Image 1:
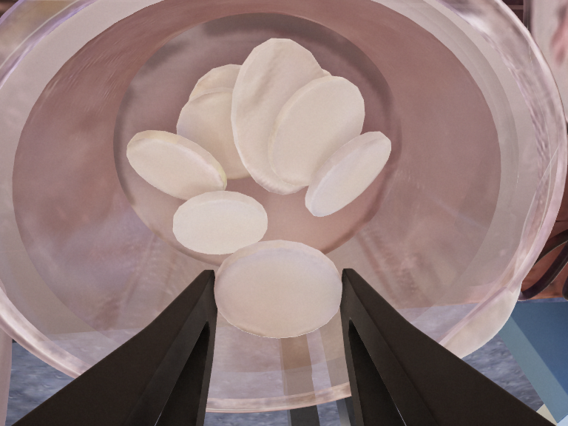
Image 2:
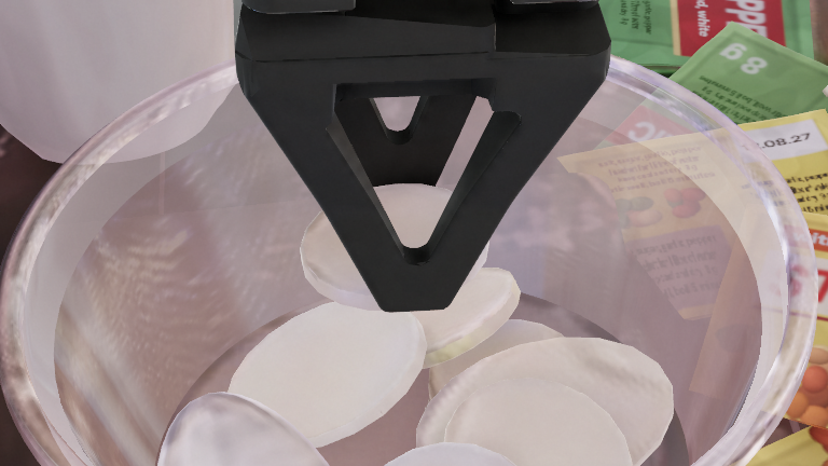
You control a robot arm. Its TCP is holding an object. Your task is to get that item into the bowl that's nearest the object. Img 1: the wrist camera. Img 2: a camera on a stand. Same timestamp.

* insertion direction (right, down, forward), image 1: [-0.10, -0.60, 0.79]
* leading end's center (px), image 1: (278, 287)
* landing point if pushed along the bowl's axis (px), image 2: (396, 262)
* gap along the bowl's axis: 0.2 cm
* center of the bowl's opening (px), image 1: (275, 278)
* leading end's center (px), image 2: (395, 254)
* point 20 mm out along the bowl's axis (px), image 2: (396, 189)
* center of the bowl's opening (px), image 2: (402, 259)
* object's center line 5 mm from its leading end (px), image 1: (279, 299)
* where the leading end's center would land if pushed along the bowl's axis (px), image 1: (277, 281)
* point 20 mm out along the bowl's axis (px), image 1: (281, 332)
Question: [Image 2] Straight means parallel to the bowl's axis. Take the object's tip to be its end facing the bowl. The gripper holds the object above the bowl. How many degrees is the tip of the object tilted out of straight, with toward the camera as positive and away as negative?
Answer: +3°
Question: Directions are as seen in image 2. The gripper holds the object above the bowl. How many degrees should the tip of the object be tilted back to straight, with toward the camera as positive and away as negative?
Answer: -3°
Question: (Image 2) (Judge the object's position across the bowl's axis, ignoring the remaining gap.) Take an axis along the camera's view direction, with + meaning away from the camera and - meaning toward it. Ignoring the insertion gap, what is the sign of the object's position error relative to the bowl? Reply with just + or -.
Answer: -
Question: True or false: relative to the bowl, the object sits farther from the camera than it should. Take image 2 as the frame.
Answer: False
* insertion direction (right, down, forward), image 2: [0.06, 0.75, 0.66]
